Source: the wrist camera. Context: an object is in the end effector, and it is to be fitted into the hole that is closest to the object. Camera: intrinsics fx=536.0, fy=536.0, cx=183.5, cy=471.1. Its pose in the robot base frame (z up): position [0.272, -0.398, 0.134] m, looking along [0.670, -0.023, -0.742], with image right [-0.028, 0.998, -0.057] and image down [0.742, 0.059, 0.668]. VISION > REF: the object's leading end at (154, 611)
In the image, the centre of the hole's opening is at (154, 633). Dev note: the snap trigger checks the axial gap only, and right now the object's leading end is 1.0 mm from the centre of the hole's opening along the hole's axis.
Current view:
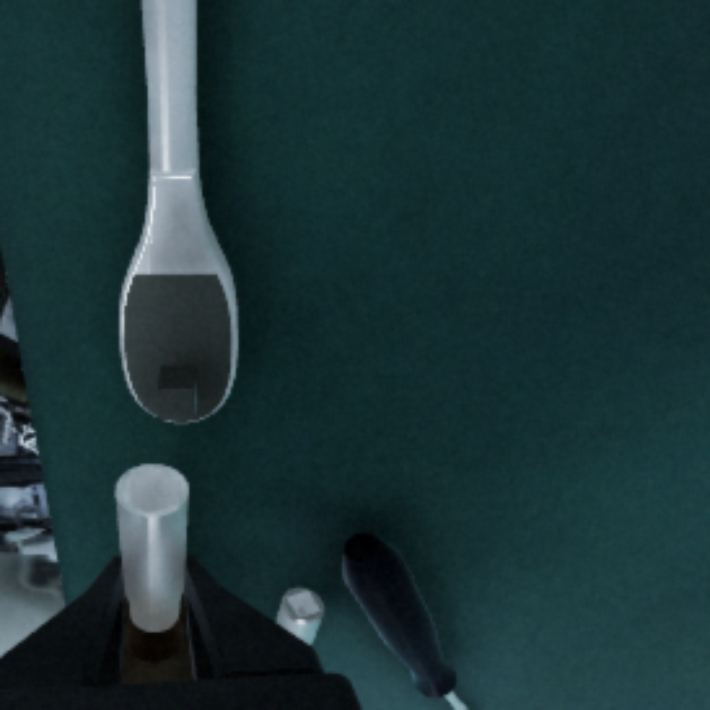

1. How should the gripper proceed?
Tilt the object's back end 2 degrees farther from the camera, pivoting on its leading end. Shift the object 8.3 mm closer to the camera. Then push it straight in.

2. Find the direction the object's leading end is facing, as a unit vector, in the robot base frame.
[1.00, 0.00, -0.04]

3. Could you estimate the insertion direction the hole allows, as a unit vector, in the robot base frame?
[1.00, 0.00, 0.00]

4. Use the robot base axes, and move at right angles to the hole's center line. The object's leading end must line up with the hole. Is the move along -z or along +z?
+z

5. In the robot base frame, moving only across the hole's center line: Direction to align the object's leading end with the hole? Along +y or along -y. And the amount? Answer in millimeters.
+y, 0.6 mm

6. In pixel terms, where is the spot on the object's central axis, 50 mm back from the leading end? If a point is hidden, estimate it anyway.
(152, 521)

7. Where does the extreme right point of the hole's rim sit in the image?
(185, 632)

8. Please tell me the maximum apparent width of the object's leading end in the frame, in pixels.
50 px

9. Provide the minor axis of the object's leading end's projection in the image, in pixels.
44 px

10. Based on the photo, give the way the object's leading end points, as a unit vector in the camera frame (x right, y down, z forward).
[-0.03, 0.71, 0.70]

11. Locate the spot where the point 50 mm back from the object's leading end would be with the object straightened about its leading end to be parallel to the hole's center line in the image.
(153, 516)

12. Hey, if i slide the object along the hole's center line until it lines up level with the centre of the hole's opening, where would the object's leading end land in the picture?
(154, 612)
